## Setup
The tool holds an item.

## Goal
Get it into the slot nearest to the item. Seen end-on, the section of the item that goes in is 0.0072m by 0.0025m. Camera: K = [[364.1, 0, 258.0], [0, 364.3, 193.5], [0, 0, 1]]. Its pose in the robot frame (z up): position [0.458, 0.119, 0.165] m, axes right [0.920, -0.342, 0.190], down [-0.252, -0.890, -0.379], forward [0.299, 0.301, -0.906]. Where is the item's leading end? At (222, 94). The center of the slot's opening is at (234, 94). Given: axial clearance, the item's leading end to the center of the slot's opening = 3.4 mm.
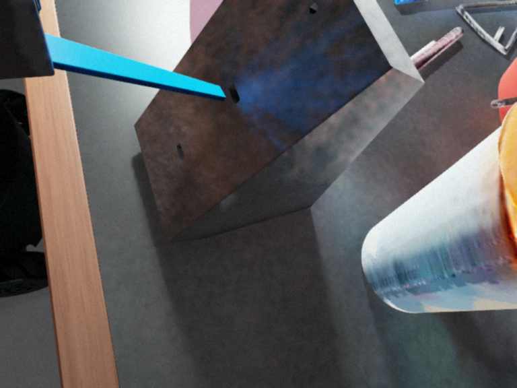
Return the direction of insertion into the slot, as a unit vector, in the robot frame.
[0.87, 0.00, -0.50]
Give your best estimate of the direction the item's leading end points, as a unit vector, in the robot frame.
[0.85, 0.00, -0.53]
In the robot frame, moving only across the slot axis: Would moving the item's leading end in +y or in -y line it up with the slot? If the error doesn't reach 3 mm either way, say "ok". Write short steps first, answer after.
Move down in the image ≈ -1.0 mm, along [-0.36, -0.70, -0.62]
Move away from the camera ≈ -3.1 mm, along [-0.35, 0.71, -0.61]
y: -1.0 × -0.7 + -3.1 × 0.71 = -1.5 mm
Answer: ok
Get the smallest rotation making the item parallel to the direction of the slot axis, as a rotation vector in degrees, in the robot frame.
[0, -2, 0]
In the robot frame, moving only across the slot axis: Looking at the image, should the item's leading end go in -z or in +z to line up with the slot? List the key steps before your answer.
Move down in the image ≈ -1.0 mm, along [-0.36, -0.70, -0.62]
Move away from the camera ≈ -3.1 mm, along [-0.35, 0.71, -0.61]
z: -1.0 × -0.62 + -3.1 × -0.61 = 2.5 mm
Answer: +z
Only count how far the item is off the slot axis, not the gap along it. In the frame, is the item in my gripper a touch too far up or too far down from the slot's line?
down
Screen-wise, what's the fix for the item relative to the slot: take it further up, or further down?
Take it further up on the screen.
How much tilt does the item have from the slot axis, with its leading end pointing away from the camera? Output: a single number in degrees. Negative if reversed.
+2
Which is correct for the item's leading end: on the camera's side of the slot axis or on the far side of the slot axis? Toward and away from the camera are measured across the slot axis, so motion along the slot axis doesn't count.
Far side
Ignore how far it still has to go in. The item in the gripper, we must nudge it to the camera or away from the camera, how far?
To the camera, 3.1 mm.
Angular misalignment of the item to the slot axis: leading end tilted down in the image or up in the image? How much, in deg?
Down, 1 degree
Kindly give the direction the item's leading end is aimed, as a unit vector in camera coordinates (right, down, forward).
[0.68, -0.01, 0.74]
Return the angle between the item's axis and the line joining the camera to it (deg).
50 degrees
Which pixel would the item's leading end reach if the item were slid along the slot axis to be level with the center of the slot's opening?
(228, 95)
